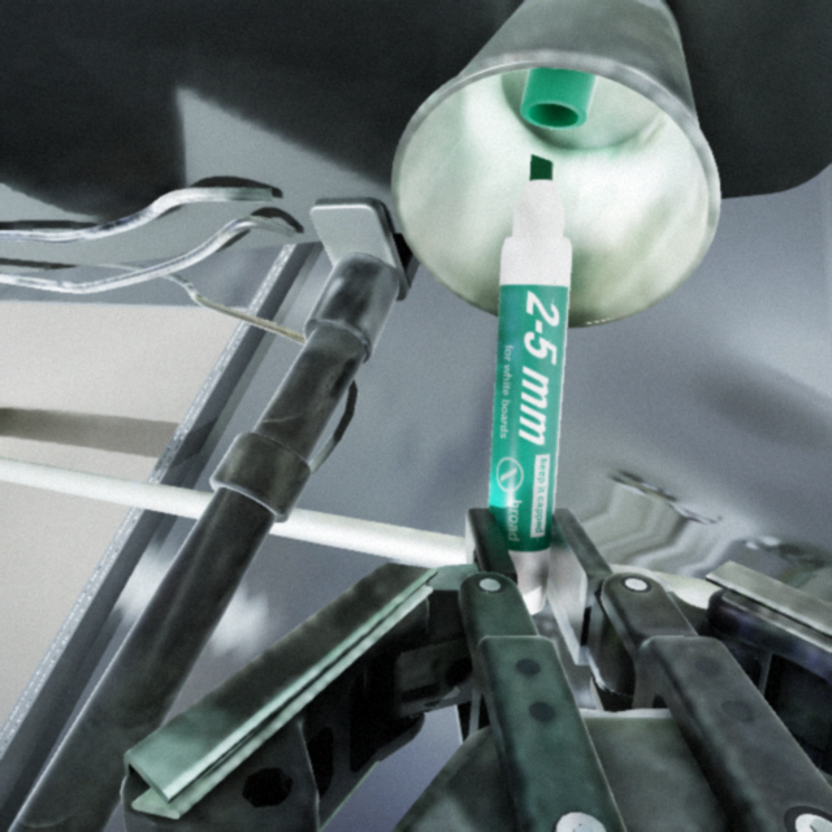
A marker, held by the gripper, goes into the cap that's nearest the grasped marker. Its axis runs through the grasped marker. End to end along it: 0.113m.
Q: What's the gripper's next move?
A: Tilt the marker's tail end 8.9 degrees left and 6.7 degrees closer to the camera, pivoting on its leading end. Move the marker 4.7 mm farther from the camera. Then slide it straight in.
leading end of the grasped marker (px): [539, 154]
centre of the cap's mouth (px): [553, 115]
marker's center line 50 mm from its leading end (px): [527, 364]
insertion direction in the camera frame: [0.20, -0.98, -0.06]
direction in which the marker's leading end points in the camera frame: [0.03, -0.99, -0.15]
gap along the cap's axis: 11.4 mm
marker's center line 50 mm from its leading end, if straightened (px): [495, 361]
